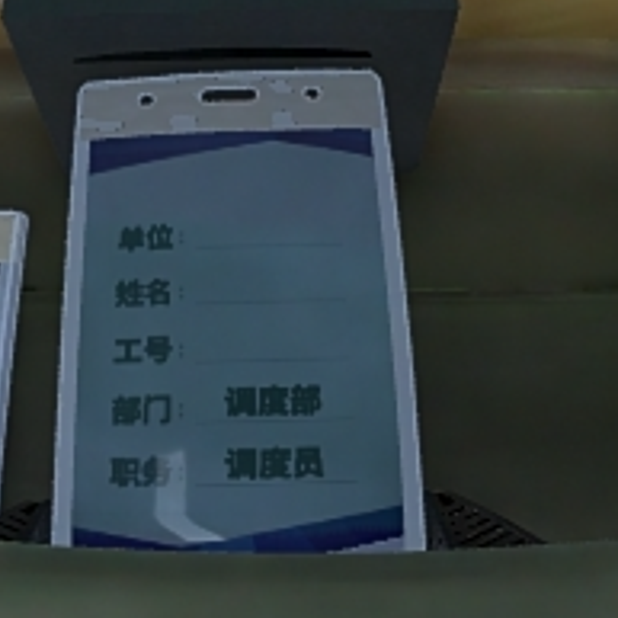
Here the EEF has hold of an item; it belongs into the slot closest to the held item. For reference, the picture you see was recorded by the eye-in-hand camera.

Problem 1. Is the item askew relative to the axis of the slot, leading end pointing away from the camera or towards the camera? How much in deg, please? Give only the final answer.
away, 1 degree

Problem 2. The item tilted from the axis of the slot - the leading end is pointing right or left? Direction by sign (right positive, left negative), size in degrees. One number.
-2

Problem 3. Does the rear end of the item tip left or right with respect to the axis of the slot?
right
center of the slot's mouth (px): [220, 53]
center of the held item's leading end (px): [228, 74]
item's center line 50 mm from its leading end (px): [232, 261]
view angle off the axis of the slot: 54 degrees
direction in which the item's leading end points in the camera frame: [0.00, -0.89, 0.46]
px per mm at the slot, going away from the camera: 2.3
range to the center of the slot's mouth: 22.9 cm
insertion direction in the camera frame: [0.03, -0.89, 0.45]
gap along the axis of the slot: 6.4 mm
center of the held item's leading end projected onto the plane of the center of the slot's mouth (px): [228, 52]
